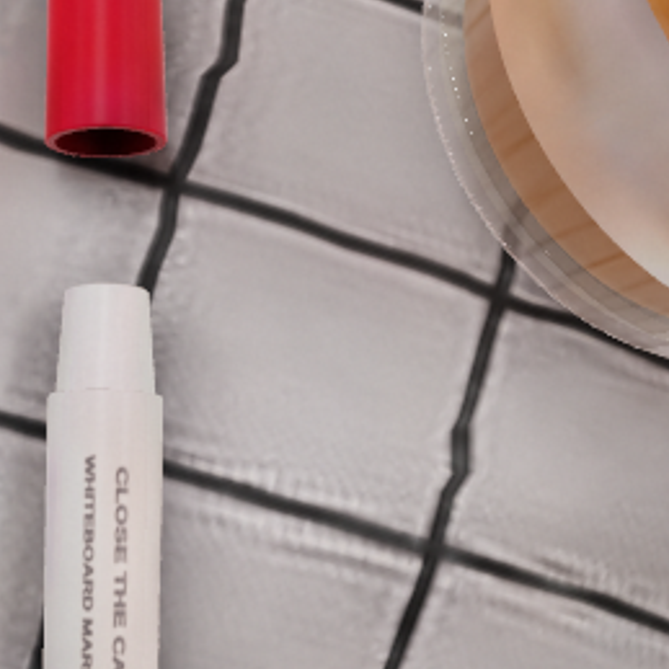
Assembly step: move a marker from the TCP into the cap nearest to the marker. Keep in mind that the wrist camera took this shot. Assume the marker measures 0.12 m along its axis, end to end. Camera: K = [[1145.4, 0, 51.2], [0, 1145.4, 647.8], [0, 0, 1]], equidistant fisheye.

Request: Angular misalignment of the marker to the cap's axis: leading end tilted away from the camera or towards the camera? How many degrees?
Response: away, 5°

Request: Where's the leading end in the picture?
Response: x=106, y=291

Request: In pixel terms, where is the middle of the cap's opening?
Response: x=106, y=142

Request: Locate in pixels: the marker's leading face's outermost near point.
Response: x=106, y=281

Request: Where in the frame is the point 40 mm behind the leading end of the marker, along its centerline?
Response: x=102, y=596

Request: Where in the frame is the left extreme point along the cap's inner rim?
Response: x=54, y=143

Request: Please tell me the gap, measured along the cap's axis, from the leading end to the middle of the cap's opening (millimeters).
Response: 19.9 mm
